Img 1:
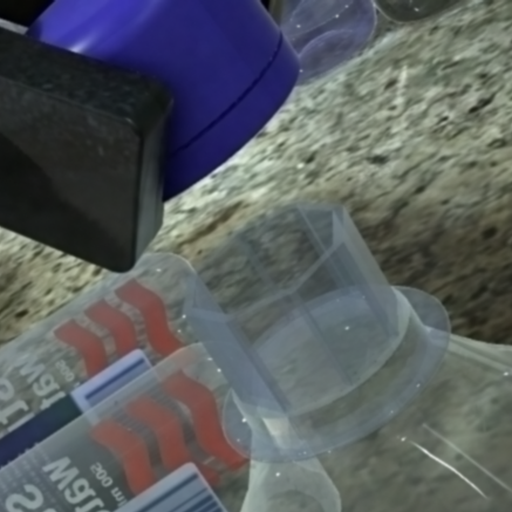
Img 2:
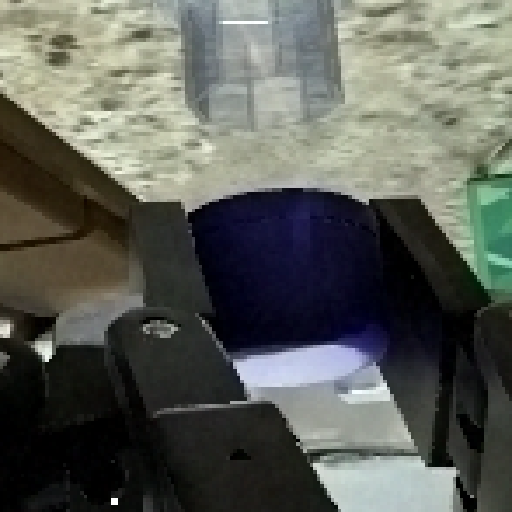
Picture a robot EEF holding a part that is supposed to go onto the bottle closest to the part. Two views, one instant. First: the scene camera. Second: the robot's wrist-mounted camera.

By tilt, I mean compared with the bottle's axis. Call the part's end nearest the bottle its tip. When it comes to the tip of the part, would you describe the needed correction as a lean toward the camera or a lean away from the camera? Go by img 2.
Toward
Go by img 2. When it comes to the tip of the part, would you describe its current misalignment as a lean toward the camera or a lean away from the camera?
Away
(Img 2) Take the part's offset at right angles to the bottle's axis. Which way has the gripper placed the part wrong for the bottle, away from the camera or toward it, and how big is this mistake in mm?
Away from the camera, 2 mm.
